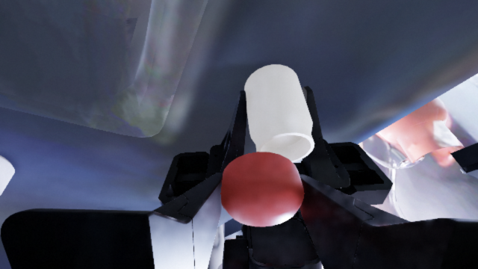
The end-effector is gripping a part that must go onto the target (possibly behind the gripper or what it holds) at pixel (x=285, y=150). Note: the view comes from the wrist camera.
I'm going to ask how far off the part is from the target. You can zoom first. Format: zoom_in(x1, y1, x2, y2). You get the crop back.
zoom_in(150, 49, 370, 269)
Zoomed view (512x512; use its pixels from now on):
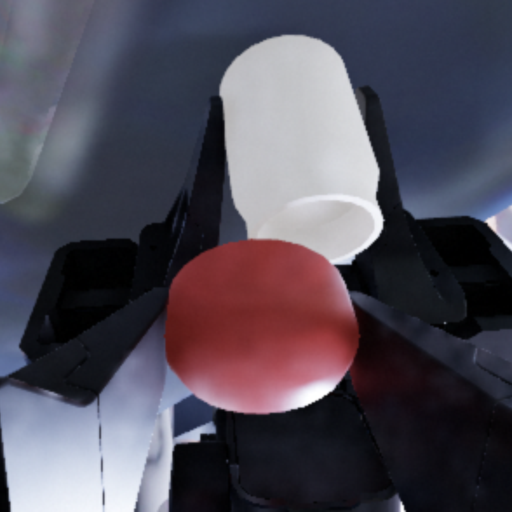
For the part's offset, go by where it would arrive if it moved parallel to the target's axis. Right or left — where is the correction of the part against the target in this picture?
Right
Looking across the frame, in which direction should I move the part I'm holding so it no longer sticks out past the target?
To the right.
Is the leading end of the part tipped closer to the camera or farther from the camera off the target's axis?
Farther
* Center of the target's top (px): [314, 235]
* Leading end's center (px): [256, 305]
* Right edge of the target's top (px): [383, 225]
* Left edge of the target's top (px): [248, 245]
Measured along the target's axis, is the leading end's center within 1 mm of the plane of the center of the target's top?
No
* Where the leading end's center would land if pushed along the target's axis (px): [248, 242]
